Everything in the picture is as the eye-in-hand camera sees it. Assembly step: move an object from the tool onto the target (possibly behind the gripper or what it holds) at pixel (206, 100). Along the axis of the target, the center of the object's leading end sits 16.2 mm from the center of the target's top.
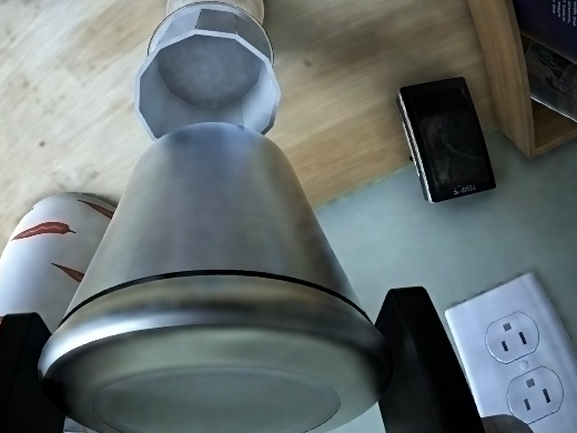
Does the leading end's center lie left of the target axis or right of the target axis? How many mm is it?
Right, 3.3 mm
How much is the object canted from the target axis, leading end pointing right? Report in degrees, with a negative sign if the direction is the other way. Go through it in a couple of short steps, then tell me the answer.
Leading end at (213, 196)
50 mm back along its center line: (215, 356)
If it were straight, that would be at (209, 353)
The difference has a component of 5.9 px right
At about 5.08 px/mm, that's 5.9 / 5.08 = 1.2 mm
Its rear end leans asin(1.2 / 50) = 1° that way, so its leading end points left
So: -1
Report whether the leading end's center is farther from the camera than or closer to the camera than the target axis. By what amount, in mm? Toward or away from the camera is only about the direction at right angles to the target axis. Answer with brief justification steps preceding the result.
Leading end at (213, 196), target at (206, 100)
Gap along the axis ≈ 16.2 mm
Pushed straight on, it lands at (214, 166)
Its miss has a component of 66.0 px farther from the camera
Scale that way ≈ 2.9 px/mm
Offset = 66.0 / 2.9 = 22.8 mm
So: Farther, 22.8 mm
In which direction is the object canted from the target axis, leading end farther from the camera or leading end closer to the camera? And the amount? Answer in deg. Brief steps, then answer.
If it were straight, the object would be seen about 37° from end-on
It's seen about 38° from end-on
Its rear end leans 38 - 37 = 1° farther from the camera, so its leading end points closer to the camera
So: Closer, 1 degree
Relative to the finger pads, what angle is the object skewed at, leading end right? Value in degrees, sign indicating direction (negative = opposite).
+1
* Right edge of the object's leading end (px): (295, 200)
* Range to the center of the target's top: 11.1 cm
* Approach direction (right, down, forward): [0.00, -0.75, 0.67]
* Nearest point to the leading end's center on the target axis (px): (204, 124)
